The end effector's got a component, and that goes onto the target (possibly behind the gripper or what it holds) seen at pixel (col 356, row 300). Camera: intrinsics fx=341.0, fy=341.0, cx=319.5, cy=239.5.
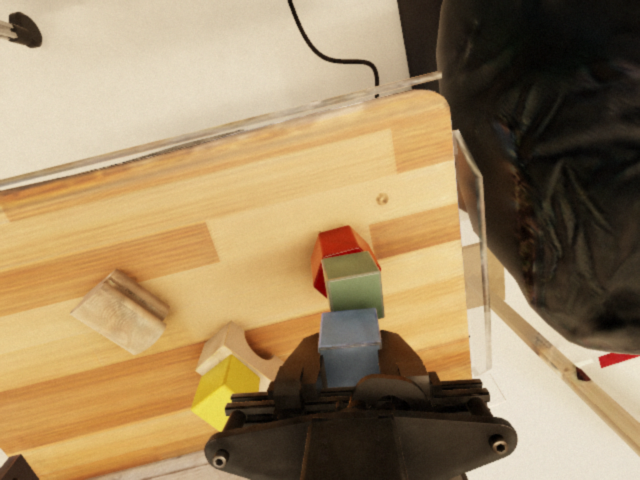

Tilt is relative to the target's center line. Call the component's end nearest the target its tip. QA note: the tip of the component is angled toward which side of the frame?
Right
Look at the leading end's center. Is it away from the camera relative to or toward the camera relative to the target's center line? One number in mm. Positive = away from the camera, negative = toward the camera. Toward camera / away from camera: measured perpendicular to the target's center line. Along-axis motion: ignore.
16
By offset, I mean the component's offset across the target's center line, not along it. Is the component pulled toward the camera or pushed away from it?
pushed
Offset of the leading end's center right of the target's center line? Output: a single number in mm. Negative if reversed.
-8
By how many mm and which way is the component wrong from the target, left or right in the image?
8 mm left
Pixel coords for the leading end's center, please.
(350, 331)
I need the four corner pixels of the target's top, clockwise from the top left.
(326, 280), (381, 271), (384, 319), (332, 327)
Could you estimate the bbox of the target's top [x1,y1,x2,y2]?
[326, 271, 384, 327]
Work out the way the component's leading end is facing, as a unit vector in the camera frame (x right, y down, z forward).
[0.00, -0.36, 0.93]
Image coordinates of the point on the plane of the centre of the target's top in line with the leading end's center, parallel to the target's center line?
(349, 328)
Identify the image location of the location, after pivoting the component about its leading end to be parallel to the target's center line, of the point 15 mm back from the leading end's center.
(355, 349)
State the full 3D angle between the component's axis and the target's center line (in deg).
5
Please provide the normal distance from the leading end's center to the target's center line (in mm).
18
